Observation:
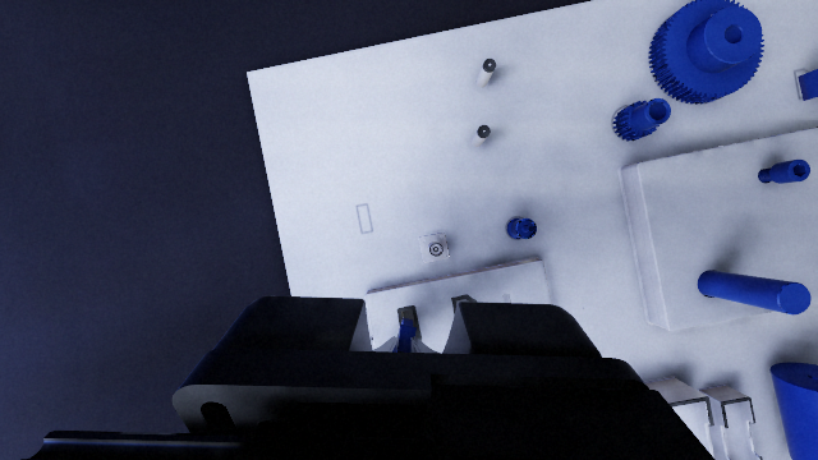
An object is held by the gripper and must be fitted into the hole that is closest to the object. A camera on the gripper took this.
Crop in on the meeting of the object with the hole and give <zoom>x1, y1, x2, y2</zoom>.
<zoom>320, 260, 450, 390</zoom>
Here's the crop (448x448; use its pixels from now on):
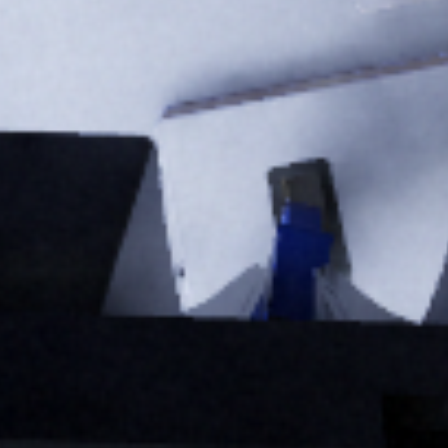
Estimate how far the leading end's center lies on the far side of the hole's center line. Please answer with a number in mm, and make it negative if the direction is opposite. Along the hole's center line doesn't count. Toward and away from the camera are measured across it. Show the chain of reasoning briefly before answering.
Leading end at x=292, y=247, hole at x=309, y=226
Gap along the axis ≈ 3.1 mm
Pushed straight in, it lands at x=292, y=241
Its miss has a component of 15.4 px farther from the camera
Scale that way ≈ 5.35 px/mm
Offset = 15.4 / 5.35 = 2.9 mm
Final answer: +2.9
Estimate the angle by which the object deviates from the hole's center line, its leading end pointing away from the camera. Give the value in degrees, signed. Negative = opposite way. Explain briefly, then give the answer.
If it were straight, the object would be seen about 22° from end-on
It's seen about 33° from end-on
Its tail end leans 33 - 22 = 11° farther from the camera, so its leading end points closer to the camera
Final answer: -11
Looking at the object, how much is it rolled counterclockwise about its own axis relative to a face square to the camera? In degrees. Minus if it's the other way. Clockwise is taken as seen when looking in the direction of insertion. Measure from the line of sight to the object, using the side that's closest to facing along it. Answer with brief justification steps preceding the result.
Across its leading end, its midline runs from x=275, y=243 to x=309, y=251
Square to the camera, that would run from x=274, y=246 to x=309, y=248
So it's rolled about 12° clockwise
Final answer: -12
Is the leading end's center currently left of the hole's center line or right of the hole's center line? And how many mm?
Left, 2.9 mm
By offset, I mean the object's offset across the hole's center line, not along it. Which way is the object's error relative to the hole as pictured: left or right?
Left
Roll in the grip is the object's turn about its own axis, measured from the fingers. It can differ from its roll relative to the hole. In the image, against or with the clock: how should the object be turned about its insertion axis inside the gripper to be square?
against the clock
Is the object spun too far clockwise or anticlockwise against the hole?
clockwise
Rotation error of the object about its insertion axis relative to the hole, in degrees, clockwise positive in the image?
+25
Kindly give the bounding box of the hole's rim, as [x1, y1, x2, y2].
[279, 171, 338, 281]
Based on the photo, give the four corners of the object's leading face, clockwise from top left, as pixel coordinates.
x=287, y=199, x=321, y=207, x=296, y=294, x=263, y=286
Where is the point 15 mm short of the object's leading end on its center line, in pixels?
x=290, y=300
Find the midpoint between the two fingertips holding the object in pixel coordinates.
x=287, y=287
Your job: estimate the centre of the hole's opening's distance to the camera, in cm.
18.0 cm
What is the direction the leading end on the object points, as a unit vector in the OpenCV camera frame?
[0.01, -0.21, 0.98]
